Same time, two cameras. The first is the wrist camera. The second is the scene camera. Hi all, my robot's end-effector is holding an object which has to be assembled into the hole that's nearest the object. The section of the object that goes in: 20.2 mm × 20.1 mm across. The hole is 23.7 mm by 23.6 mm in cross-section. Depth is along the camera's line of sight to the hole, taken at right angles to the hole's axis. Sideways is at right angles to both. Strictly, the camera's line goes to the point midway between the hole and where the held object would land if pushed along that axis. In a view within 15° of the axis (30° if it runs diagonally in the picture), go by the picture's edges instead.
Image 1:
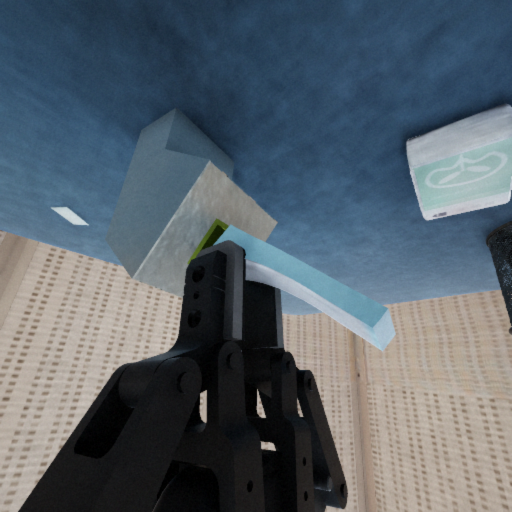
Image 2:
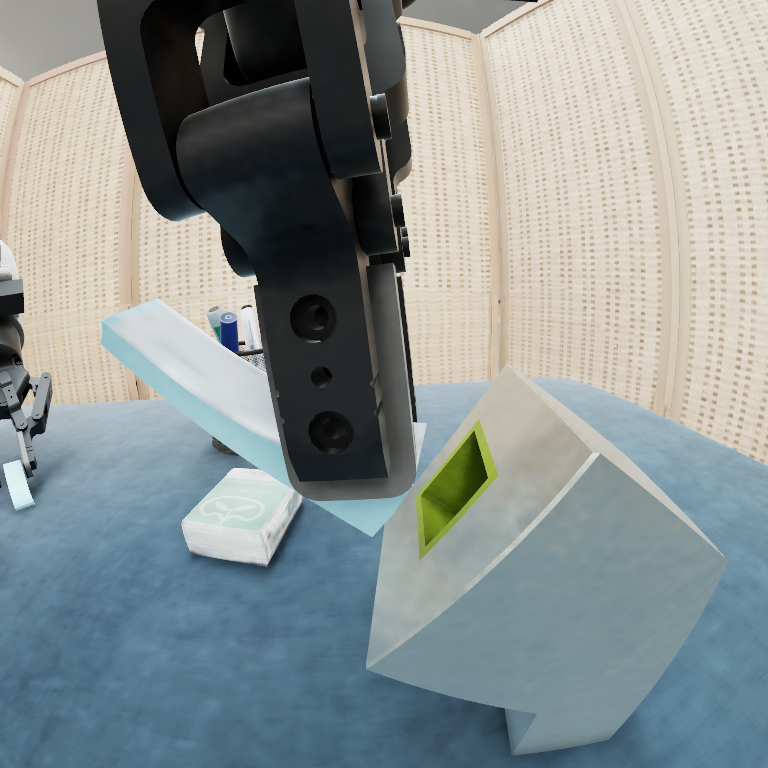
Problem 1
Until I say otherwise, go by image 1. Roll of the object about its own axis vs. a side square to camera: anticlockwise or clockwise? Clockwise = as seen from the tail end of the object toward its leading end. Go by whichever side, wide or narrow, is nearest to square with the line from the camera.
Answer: clockwise

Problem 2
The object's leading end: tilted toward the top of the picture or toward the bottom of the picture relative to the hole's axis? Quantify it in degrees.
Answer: down, 1°

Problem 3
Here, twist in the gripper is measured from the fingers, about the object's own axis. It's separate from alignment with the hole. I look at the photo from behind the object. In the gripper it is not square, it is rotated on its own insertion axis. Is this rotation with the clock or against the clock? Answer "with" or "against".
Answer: with

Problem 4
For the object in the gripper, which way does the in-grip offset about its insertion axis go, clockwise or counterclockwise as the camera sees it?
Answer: clockwise

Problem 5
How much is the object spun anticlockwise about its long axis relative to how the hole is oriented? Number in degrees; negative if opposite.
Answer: -14

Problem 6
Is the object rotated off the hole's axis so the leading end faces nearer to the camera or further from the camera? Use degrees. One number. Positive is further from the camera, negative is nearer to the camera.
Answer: -1

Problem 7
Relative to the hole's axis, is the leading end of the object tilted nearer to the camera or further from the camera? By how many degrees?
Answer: nearer, 1°

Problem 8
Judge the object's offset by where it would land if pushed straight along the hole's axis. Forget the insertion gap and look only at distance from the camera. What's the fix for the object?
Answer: Move it away from the camera.

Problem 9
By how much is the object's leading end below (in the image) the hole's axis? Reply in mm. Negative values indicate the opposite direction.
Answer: -2.3

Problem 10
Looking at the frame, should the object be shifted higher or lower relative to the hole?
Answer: Lower
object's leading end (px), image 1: (228, 250)
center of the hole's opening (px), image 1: (222, 251)
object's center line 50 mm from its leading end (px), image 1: (310, 299)
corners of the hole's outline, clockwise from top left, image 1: (218, 221), (248, 243), (224, 279), (192, 262)
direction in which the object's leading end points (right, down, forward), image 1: [-0.63, -0.35, 0.70]
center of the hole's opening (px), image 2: (449, 487)
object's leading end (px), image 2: (401, 485)
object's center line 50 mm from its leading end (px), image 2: (205, 363)
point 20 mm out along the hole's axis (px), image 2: (378, 444)
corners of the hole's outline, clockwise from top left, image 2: (473, 429), (490, 475), (421, 551), (420, 495)
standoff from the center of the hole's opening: 11.8 mm
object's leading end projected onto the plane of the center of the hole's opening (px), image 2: (445, 510)
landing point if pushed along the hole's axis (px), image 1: (216, 242)
